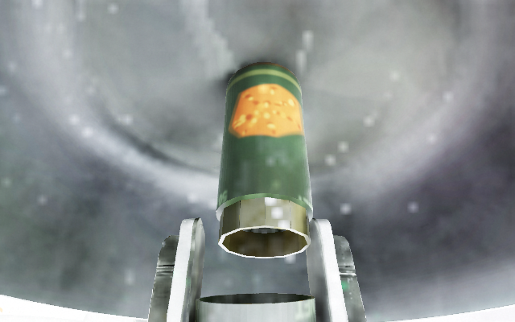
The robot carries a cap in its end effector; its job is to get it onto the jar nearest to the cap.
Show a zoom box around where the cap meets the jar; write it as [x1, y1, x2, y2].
[140, 92, 370, 322]
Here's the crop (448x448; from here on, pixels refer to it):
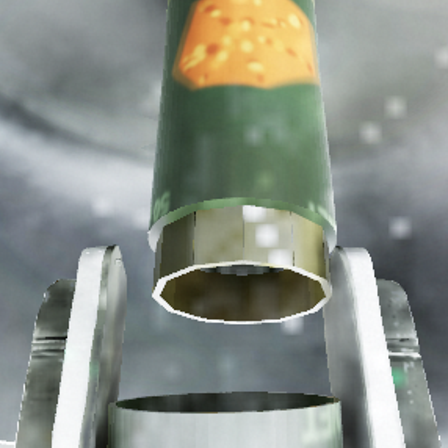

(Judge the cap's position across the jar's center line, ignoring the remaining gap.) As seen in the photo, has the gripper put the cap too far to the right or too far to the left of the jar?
It has put it too far to the left.

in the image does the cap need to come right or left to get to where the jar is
right

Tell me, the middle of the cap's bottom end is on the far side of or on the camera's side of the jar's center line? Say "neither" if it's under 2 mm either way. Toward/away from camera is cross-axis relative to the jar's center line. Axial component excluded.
Camera's side

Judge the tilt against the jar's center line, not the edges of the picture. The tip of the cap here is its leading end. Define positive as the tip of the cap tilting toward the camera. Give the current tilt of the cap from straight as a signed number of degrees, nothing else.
16

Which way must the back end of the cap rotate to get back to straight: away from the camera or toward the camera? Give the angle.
Toward the camera, 16°

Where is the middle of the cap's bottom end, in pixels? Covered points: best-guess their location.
[224, 400]

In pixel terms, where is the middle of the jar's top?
[242, 297]

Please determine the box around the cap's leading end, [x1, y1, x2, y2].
[109, 391, 340, 413]

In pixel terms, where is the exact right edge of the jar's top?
[333, 298]

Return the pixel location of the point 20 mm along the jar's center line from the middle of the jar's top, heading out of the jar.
[242, 403]

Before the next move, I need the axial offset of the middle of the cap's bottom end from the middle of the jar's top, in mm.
21 mm

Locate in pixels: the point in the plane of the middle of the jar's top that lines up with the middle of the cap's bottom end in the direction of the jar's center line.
[226, 285]

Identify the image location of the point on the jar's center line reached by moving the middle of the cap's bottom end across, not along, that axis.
[242, 407]
